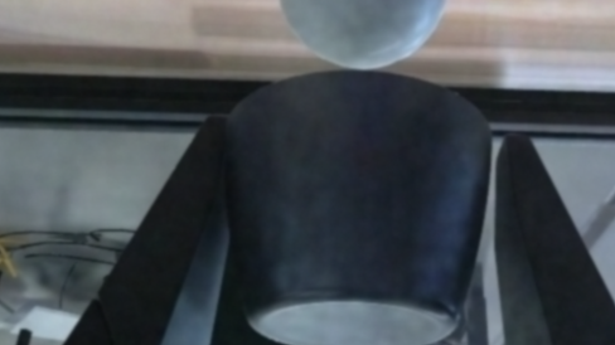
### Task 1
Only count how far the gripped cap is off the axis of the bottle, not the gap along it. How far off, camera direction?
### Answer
1.6 mm too close to the camera.
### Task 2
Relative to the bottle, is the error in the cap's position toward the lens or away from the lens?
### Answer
Toward the lens
